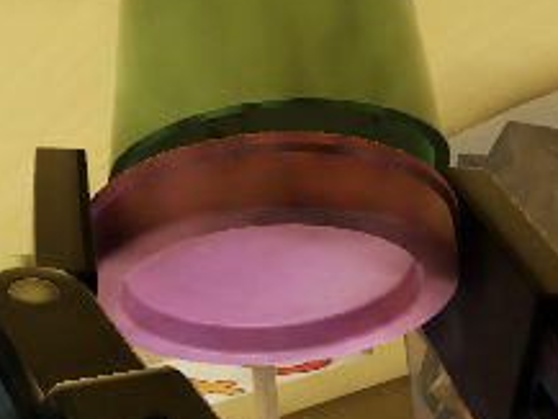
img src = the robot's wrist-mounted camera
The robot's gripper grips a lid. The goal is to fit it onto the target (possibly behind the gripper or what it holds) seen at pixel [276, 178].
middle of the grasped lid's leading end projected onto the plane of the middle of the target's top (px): (259, 179)
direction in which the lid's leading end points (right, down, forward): [0.00, -0.87, 0.50]
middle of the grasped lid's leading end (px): (263, 232)
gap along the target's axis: 8 mm
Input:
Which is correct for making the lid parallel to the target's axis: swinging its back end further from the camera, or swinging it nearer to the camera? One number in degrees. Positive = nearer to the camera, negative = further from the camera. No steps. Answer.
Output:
-6
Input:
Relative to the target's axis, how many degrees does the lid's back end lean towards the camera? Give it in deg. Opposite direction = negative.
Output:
6
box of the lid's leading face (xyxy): [76, 130, 458, 310]
